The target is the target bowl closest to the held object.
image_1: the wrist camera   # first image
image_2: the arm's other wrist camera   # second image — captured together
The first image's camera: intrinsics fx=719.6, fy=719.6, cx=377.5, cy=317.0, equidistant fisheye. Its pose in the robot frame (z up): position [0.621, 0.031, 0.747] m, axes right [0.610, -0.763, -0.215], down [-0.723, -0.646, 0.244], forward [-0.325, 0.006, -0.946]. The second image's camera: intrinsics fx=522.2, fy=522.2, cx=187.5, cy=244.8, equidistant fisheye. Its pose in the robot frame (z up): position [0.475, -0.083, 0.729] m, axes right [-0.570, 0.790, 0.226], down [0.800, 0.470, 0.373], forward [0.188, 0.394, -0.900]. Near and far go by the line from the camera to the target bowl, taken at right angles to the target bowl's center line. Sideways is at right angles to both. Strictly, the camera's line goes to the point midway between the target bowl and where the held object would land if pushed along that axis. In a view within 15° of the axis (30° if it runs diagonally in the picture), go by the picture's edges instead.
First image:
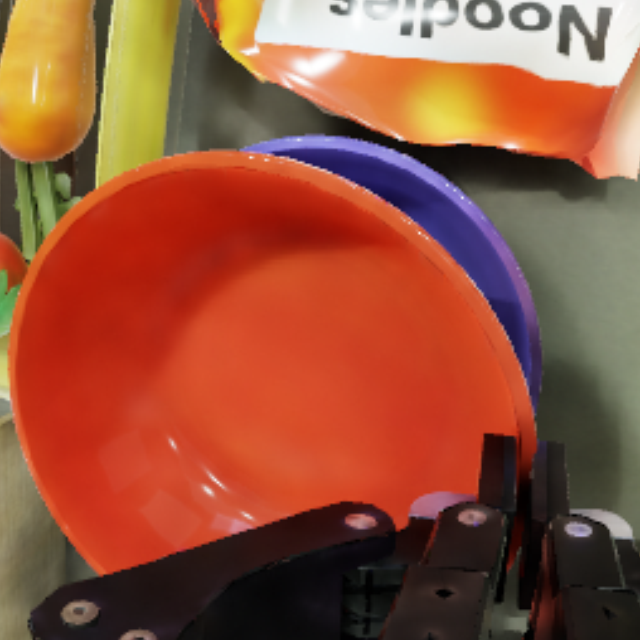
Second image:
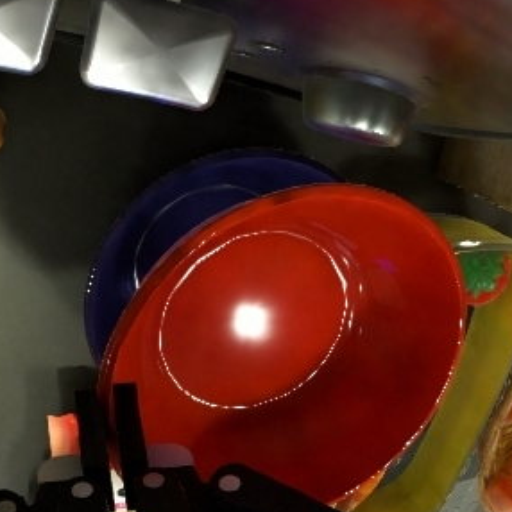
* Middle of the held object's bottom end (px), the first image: [300, 380]
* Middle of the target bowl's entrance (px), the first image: [314, 363]
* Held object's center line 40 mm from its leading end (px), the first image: [246, 439]
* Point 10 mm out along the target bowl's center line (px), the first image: [304, 373]
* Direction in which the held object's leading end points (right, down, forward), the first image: [0.24, -0.29, 0.93]
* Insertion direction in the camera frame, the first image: [0.21, -0.24, 0.95]
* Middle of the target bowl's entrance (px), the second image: [246, 308]
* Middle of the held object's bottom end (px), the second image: [258, 325]
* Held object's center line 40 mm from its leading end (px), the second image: [298, 377]
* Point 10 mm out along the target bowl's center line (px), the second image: [254, 319]
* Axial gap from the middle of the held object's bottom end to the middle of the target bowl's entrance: 15.5 mm
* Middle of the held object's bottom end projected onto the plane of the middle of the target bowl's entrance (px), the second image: [246, 307]
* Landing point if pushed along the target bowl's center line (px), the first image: [315, 364]
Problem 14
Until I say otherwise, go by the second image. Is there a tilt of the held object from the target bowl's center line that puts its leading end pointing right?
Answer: No
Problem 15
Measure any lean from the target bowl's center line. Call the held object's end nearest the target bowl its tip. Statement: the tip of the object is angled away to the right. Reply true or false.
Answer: false
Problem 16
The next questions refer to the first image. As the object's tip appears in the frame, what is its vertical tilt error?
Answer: Tip tilted up
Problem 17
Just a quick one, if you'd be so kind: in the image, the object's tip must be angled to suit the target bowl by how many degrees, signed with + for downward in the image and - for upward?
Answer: +3°
